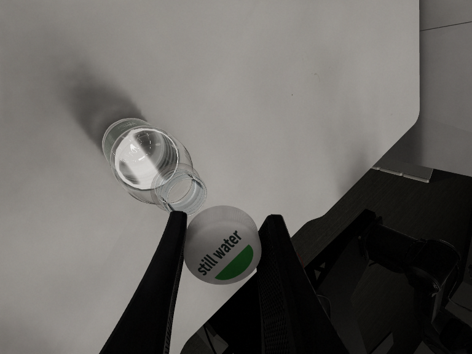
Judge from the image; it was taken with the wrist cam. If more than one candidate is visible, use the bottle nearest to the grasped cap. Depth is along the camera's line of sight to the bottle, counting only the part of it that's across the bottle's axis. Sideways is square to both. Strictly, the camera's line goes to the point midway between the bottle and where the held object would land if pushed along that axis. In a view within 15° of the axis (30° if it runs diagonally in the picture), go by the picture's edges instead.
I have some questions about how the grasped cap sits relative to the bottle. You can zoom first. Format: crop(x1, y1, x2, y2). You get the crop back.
crop(160, 160, 310, 310)
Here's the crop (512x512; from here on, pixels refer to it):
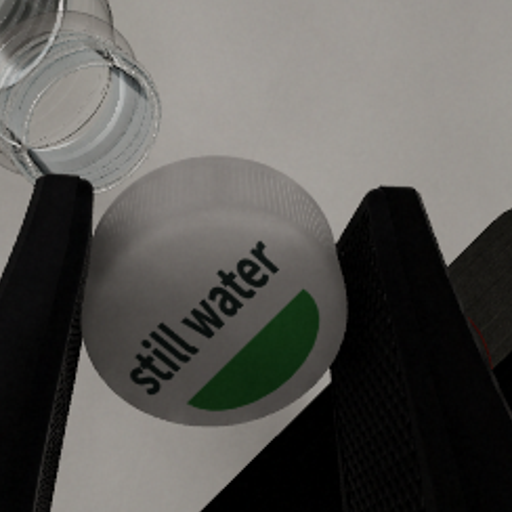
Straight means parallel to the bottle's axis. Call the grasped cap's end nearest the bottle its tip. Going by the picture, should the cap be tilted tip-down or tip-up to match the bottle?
tip-down
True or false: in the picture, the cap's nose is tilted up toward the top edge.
True
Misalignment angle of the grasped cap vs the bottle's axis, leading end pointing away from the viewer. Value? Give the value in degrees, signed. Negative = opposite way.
16.0
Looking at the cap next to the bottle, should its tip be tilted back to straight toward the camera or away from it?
Its tip should be tilted back toward the camera.
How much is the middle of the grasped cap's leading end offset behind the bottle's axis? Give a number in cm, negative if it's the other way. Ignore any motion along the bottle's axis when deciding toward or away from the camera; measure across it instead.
0.2
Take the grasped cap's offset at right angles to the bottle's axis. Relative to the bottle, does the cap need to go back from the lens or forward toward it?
Forward toward the lens, 2 mm.
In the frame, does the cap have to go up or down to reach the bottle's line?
It has to go up in the frame.
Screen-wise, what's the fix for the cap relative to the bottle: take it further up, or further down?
Take it further up on the screen.
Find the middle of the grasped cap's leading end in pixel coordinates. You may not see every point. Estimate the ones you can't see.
(213,264)
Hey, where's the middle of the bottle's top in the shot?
(94,129)
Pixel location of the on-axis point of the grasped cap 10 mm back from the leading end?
(215,315)
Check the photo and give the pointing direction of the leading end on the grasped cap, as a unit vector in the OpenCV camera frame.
[-0.08, -0.35, 0.93]
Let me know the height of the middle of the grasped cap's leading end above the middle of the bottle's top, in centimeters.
4.2
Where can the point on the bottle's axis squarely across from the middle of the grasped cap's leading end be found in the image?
(215,246)
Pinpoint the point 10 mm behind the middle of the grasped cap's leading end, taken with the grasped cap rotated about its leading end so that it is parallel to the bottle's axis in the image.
(254,305)
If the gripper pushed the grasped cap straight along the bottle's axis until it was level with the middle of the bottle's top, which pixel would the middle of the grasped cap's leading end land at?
(93,144)
